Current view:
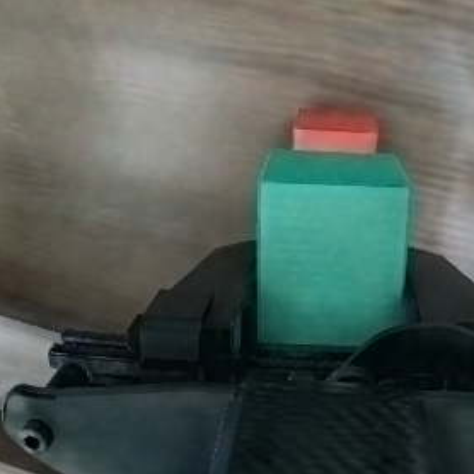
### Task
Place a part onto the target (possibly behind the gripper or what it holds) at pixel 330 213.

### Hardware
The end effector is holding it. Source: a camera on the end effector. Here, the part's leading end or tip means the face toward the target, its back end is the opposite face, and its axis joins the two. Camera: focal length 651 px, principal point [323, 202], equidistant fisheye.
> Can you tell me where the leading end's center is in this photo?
[328, 272]
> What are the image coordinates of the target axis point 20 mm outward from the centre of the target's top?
[328, 237]
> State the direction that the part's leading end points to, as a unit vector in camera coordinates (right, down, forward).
[0.01, -0.29, 0.96]
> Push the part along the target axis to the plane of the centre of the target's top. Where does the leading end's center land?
[333, 177]
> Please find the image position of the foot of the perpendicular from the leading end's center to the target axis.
[324, 318]
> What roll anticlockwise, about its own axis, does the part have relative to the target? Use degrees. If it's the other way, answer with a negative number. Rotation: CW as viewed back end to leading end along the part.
2
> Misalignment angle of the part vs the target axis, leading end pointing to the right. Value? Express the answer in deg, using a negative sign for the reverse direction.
-1
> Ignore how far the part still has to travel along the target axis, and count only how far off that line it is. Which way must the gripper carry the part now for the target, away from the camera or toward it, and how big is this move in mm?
Away from the camera, 13.3 mm.
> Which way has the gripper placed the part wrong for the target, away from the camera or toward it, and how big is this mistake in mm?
Toward the camera, 13.3 mm.
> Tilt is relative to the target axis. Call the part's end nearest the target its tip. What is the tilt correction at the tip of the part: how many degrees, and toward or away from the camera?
5° toward the camera
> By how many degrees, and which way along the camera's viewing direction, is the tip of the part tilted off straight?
5° away from the camera
